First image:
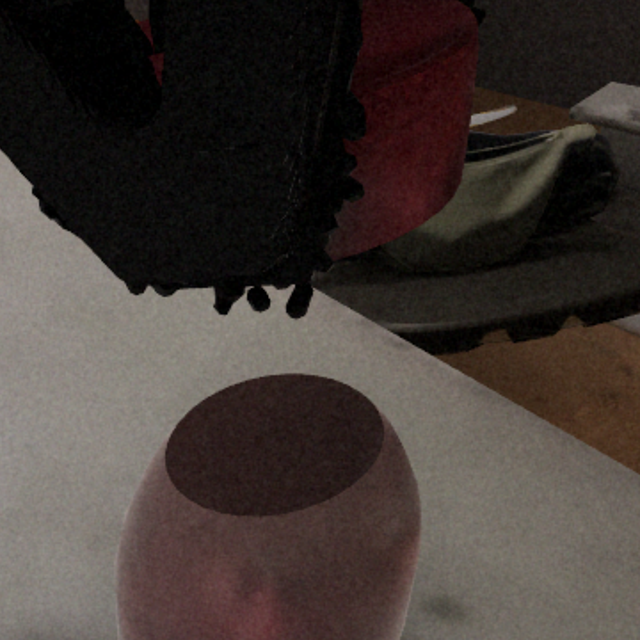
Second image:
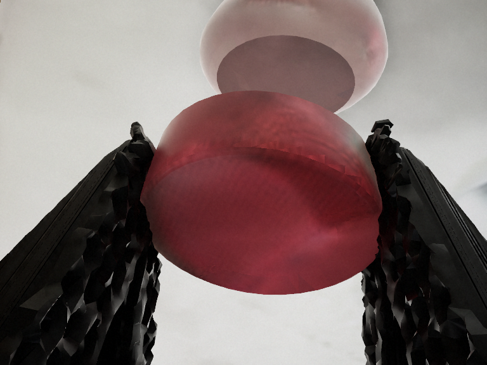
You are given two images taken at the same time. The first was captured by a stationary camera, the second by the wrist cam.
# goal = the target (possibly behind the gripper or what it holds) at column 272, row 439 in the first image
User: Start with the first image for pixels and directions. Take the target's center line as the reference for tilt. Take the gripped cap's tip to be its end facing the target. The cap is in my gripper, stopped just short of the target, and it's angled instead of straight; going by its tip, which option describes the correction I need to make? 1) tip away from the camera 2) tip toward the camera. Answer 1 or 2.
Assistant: 2
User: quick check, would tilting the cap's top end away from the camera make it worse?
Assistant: no
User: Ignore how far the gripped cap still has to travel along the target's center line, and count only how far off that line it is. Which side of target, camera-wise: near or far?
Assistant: Far.
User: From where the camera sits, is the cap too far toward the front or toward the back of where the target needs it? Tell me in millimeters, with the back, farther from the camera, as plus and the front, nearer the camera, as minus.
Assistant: +1 mm
